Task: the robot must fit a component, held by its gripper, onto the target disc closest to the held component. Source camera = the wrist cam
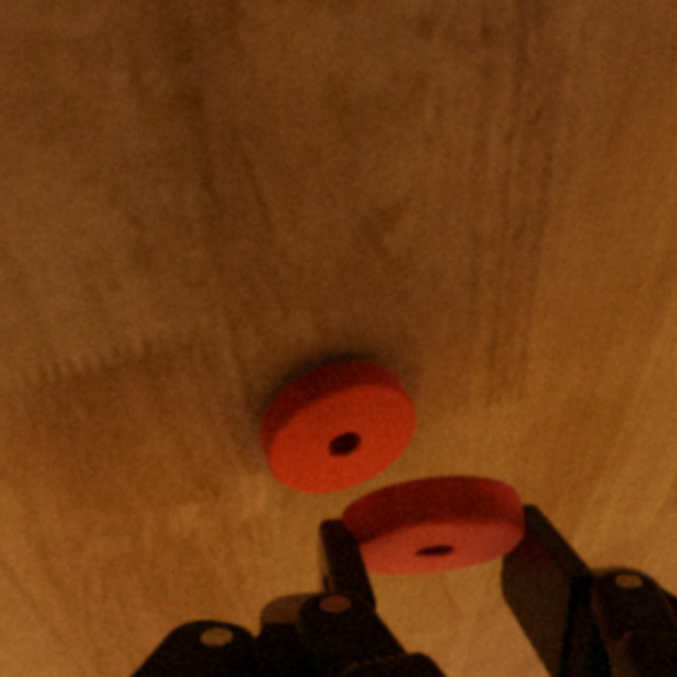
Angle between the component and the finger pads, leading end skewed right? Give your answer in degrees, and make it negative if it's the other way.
0
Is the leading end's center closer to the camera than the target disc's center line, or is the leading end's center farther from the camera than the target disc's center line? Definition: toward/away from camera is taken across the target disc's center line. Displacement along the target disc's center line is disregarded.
Closer
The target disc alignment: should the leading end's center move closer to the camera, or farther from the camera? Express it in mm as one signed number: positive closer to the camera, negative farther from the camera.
-9.1
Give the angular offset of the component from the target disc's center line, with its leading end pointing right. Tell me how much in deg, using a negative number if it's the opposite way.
18
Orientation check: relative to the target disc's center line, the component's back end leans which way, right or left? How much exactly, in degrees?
Left, 18 degrees
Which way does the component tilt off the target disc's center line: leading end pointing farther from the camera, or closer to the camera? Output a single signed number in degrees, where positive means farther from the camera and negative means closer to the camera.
-12
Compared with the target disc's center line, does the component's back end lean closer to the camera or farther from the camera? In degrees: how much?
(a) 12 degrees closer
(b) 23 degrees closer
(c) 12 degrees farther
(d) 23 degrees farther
c
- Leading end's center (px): (429, 507)
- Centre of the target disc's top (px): (345, 444)
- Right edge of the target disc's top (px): (417, 410)
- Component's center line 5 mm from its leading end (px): (432, 530)
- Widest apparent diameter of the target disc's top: 157 px
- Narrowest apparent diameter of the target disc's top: 95 px
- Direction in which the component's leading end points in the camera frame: [-0.07, -0.93, 0.35]
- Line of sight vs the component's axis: 72 degrees
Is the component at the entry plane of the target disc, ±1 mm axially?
No
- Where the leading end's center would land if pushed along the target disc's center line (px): (377, 402)
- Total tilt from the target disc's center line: 21 degrees
